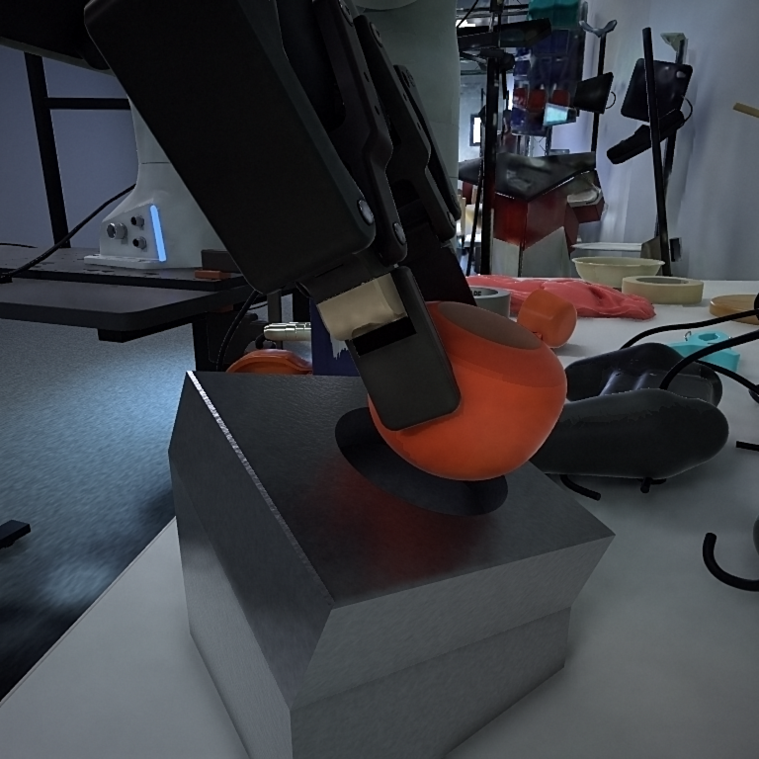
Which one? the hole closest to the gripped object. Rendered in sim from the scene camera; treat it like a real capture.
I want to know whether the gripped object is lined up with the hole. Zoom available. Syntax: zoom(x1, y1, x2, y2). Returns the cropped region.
zoom(280, 260, 580, 560)
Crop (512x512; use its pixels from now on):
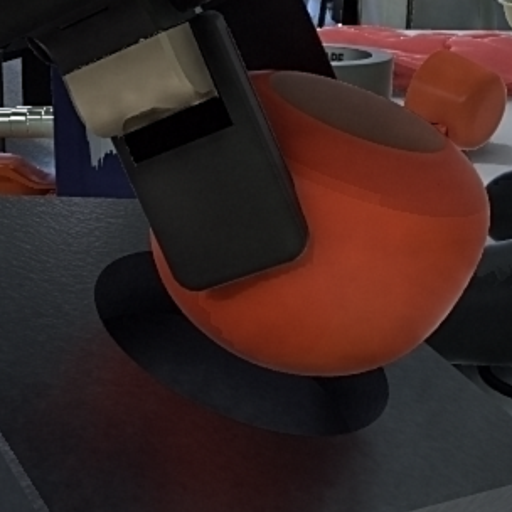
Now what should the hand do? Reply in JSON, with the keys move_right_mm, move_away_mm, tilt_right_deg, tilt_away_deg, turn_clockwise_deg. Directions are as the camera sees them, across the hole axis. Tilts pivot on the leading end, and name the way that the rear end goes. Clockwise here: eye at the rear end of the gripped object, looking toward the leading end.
{"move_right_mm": -3.3, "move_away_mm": -5.2, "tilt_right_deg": 1, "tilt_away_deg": 1, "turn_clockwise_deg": 0}
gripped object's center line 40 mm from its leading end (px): (345, 128)
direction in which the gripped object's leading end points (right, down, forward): [-0.30, 0.87, 0.39]
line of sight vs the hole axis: 63°
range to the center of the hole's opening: 17.9 cm
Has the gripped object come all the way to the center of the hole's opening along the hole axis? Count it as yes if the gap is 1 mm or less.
yes
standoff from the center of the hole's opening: 0.7 mm
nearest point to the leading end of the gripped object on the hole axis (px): (244, 329)
